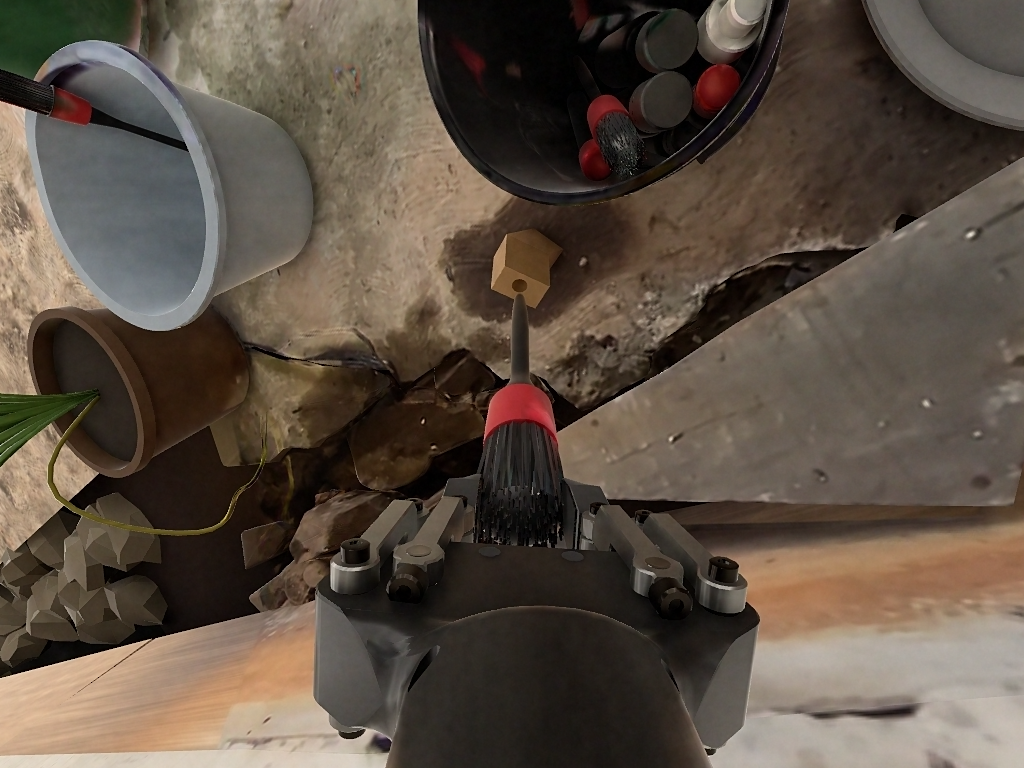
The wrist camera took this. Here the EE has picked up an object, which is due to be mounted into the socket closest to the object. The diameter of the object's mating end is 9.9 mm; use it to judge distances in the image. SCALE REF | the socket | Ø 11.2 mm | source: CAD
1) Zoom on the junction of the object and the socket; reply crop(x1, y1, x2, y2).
crop(480, 250, 580, 350)
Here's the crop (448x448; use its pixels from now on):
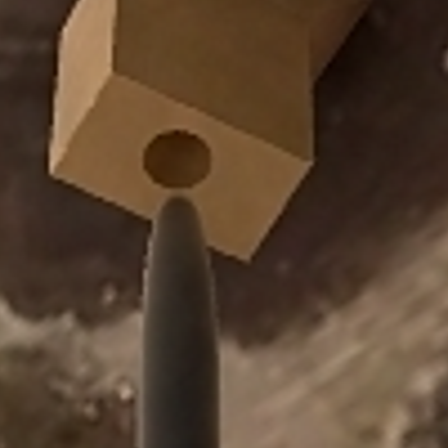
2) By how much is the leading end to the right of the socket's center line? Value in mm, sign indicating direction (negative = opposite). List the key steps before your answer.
Leading end at [178, 206], socket at [177, 160]
Gap along the axis ≈ 17.1 mm
Pushed straight in, it lands at [179, 145]
Its miss has a component of 1.9 px right
Scale that way ≈ 6.22 px/mm
Offset = 1.9 / 6.22 = 0.3 mm
Answer: 0.3
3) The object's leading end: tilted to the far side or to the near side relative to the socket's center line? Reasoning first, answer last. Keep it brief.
If it were straight, the object would be seen about 34° from end-on
It's seen about 22° from end-on
Its rear end leans 34 - 22 = 12° to the near side, so its leading end points to the far side
Answer: far side
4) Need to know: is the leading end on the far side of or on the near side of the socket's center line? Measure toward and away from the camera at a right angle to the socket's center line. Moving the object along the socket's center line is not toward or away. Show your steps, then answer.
Leading end at [178, 206], socket at [177, 160]
Gap along the axis ≈ 17.1 mm
Pushed straight in, it lands at [179, 145]
Its miss has a component of 14.4 px to the near side
Scale that way ≈ 5.29 px/mm
Offset = 14.4 / 5.29 = 2.7 mm
Answer: near side
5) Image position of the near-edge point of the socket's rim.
[178, 130]
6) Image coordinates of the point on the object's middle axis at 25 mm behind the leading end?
[178, 271]
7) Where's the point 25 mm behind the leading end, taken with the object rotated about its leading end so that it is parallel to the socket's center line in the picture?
[175, 302]
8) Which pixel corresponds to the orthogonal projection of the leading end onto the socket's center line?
[175, 221]
